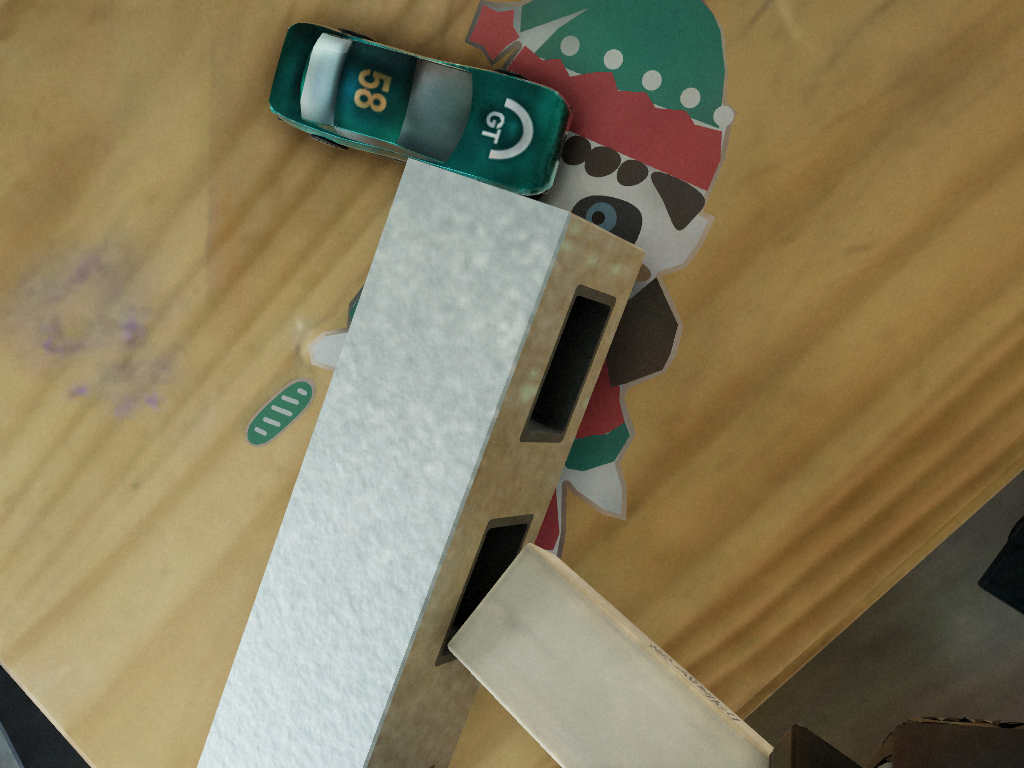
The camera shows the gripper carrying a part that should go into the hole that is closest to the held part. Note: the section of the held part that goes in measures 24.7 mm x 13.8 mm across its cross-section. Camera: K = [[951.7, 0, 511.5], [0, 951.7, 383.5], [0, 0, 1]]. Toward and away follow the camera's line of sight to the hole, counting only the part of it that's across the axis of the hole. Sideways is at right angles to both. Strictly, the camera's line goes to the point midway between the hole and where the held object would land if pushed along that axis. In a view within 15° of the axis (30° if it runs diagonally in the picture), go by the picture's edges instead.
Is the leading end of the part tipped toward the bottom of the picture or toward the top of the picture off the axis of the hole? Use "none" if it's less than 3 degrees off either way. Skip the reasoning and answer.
up

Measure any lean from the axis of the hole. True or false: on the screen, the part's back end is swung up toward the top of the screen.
False

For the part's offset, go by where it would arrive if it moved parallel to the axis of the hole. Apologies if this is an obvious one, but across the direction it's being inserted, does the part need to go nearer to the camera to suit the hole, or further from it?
further

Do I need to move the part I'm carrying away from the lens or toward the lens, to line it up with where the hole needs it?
I need to move it away from the lens.

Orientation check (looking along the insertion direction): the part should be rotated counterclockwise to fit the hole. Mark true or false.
True

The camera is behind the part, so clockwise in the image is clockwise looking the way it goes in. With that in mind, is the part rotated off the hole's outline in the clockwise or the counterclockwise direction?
It's rotated off in the clockwise direction.

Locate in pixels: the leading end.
(501, 598)

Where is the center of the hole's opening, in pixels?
(485, 588)

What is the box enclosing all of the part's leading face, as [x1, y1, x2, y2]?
[444, 540, 554, 653]

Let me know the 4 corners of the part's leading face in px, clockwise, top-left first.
(527, 540), (554, 553), (476, 653), (444, 646)

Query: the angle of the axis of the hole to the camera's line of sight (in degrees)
66 degrees

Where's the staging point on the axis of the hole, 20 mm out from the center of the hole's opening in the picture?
(571, 638)

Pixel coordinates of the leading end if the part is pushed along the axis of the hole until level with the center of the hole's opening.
(480, 586)
